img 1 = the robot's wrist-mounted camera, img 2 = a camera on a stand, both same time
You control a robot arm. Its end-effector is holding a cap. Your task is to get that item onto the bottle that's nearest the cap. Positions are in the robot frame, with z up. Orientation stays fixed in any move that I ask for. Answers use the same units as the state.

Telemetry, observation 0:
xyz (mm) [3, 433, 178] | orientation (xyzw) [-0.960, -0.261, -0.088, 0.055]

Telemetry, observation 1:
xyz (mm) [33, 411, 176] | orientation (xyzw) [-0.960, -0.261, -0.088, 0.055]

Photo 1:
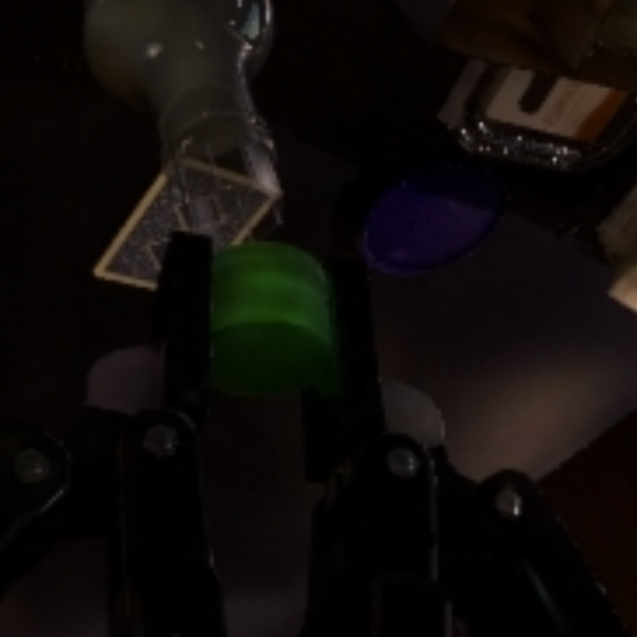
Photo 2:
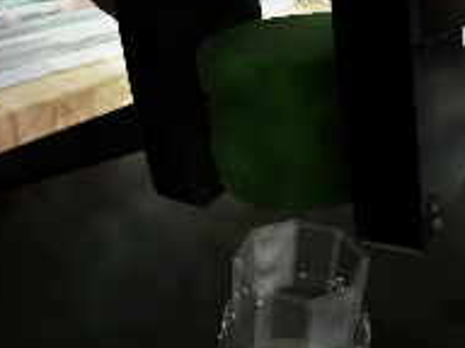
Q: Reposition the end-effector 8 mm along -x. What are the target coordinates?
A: [25, 411, 176]
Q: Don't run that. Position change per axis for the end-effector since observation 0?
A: [30, -22, -2]
